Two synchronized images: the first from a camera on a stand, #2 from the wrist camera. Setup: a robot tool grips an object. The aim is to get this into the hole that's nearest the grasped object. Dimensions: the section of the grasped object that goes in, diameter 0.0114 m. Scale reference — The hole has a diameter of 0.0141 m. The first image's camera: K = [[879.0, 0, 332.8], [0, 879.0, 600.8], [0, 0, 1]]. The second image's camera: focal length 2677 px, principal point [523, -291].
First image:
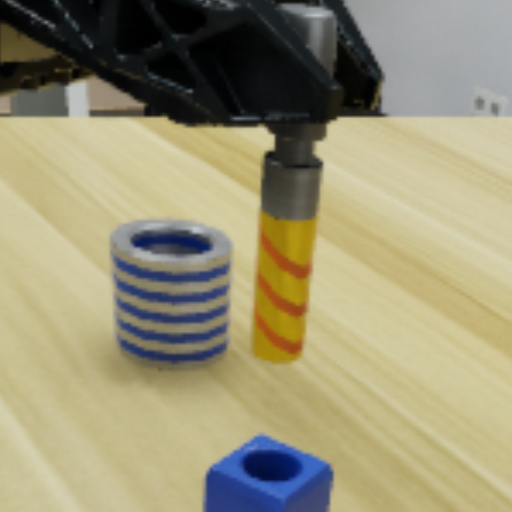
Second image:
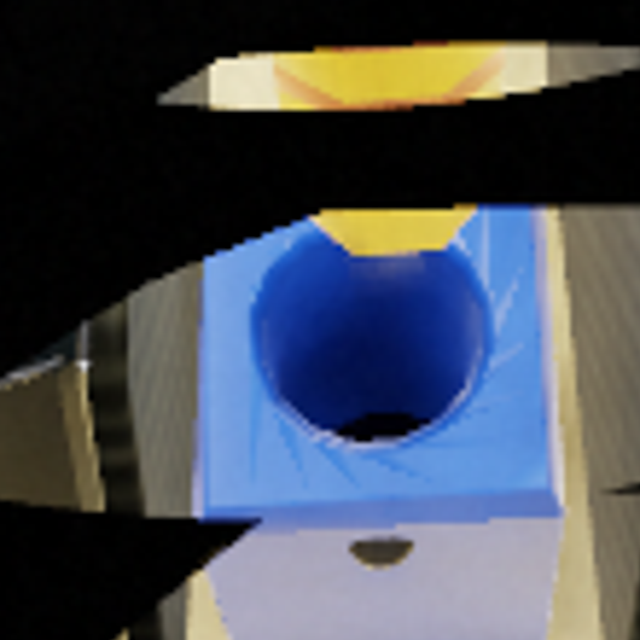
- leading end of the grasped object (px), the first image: [276, 352]
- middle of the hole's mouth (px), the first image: [271, 464]
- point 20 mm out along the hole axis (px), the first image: [277, 393]
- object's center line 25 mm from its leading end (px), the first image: [286, 241]
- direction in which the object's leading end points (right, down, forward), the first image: [-0.13, 0.74, 0.66]
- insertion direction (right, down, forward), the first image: [-0.12, 0.75, 0.65]
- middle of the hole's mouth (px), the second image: [371, 330]
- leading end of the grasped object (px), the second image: [391, 156]
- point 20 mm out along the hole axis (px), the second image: [362, 226]
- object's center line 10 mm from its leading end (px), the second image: [388, 84]
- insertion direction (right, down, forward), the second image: [-0.02, 0.51, 0.86]
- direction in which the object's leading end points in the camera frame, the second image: [-0.03, 0.52, 0.85]
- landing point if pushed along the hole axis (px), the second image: [401, 329]
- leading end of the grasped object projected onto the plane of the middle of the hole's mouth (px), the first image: [266, 467]

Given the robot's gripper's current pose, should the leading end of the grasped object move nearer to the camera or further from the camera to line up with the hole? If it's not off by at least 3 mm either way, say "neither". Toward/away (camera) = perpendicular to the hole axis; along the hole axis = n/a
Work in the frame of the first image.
neither

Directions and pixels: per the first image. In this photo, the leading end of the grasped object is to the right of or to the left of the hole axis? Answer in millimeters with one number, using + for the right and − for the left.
-1

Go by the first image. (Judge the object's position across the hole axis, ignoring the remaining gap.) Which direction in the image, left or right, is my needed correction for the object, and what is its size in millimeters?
Right, 1 mm

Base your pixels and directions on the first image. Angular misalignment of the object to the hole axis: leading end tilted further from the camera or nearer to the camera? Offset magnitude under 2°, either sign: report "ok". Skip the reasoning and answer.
ok

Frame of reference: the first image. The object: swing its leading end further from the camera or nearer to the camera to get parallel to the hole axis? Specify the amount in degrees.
nearer, 1°
